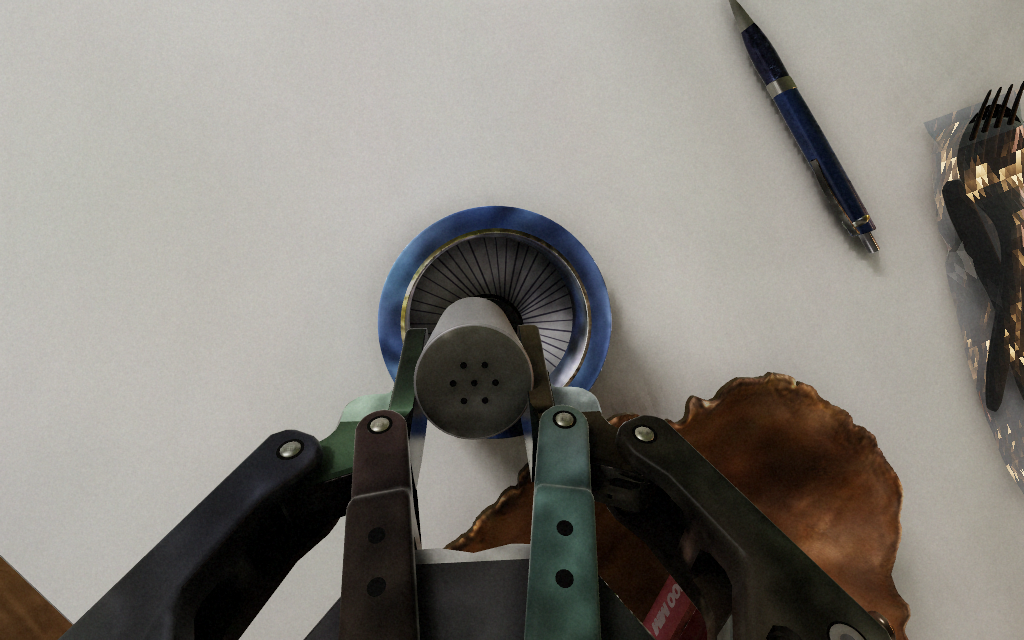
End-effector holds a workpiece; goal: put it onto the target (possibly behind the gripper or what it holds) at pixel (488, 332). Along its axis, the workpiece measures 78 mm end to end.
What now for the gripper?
Swing the workpiece's back end 3 degrees right and 2 degrees up in the image, pivoting on its leading end. Shift the workpiece 6.5 mm right. Then slide it straight on.
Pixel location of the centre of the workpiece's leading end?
(473, 333)
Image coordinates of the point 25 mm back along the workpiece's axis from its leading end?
(473, 344)
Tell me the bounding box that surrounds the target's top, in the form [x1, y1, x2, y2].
[454, 299, 521, 366]
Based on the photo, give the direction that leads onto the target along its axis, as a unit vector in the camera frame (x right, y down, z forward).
[-0.14, -0.10, 0.99]
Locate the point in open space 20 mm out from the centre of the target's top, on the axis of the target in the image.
(493, 339)
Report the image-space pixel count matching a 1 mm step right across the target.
2.3
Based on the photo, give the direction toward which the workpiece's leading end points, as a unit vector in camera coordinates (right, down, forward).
[-0.08, -0.14, 0.99]
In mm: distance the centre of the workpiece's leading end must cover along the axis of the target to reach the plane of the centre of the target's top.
Hard to tell when looking along the axis: probably 0 to 20 mm. A look from the side would help.
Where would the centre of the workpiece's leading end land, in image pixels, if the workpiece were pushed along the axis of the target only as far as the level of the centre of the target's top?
(473, 332)
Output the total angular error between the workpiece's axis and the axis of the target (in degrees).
4
